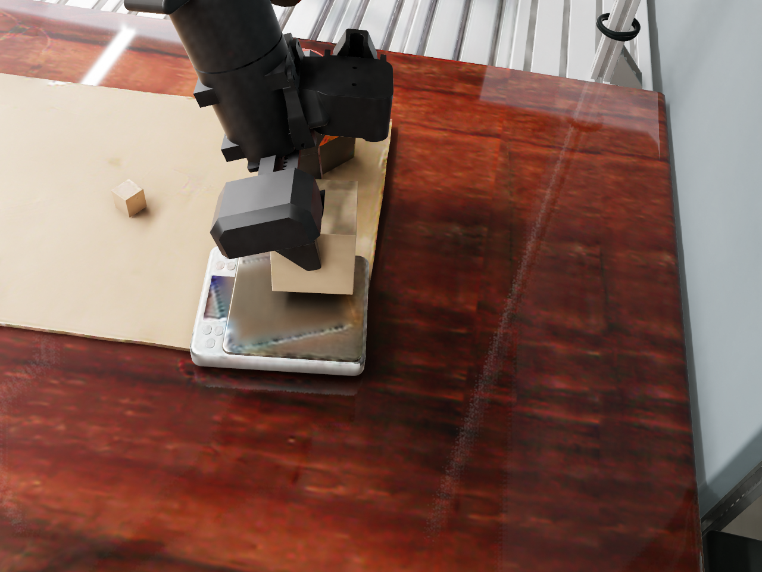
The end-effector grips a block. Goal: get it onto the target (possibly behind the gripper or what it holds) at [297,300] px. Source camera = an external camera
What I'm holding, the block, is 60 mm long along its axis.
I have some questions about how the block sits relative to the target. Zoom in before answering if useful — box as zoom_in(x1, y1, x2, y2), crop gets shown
zoom_in(160, 90, 460, 390)
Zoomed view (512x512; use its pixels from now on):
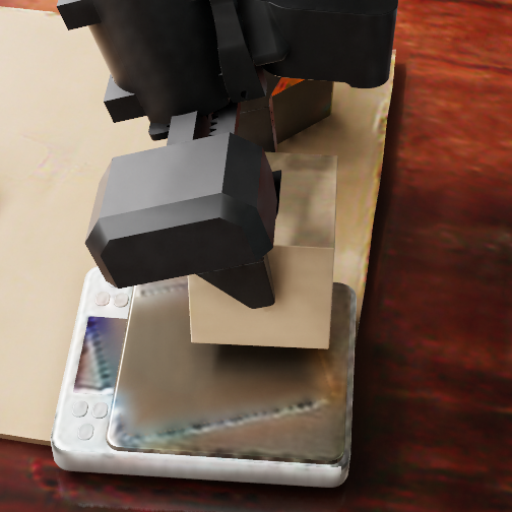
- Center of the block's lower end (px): [264, 298]
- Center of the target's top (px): [235, 358]
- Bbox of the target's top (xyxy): [102, 266, 352, 461]
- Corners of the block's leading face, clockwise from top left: [204, 249], [332, 256], [328, 349], [191, 343]
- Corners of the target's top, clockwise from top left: [135, 266], [352, 281], [345, 461], [102, 445]
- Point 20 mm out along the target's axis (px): [235, 329]
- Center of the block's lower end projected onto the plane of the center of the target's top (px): [263, 313]

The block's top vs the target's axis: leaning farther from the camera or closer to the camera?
Farther

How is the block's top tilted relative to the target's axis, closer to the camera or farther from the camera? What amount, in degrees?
Farther, 4.3°

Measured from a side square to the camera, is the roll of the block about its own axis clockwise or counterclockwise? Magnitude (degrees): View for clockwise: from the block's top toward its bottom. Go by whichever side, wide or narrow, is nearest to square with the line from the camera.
Clockwise, 3.3°

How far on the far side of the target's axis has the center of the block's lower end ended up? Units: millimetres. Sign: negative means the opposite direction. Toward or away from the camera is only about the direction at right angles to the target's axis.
26.6
